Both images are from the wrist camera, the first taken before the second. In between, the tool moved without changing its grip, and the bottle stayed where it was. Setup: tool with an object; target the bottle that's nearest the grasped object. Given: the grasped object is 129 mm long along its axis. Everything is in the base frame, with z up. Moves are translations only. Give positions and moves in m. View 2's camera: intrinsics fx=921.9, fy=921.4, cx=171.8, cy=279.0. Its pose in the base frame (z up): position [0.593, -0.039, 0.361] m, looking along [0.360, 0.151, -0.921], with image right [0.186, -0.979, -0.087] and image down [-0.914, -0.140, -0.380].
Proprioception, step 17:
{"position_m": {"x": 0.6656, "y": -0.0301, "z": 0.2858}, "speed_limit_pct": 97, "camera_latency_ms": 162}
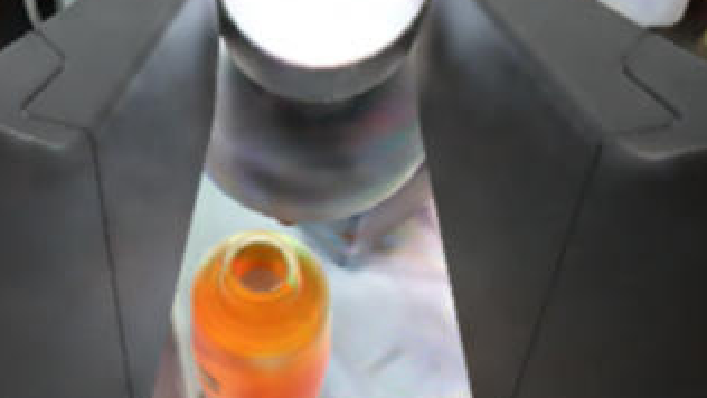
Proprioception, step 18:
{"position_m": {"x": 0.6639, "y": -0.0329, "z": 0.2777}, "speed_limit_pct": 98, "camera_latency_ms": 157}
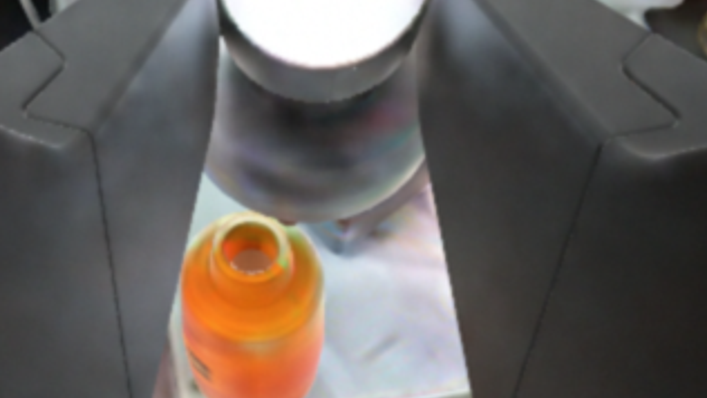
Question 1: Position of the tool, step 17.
{"x": 0.6656, "y": -0.0301, "z": 0.2858}
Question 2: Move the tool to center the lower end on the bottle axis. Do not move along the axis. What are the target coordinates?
{"x": 0.6651, "y": -0.0235, "z": 0.2777}
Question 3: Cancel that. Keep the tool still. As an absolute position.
{"x": 0.6639, "y": -0.0329, "z": 0.2777}
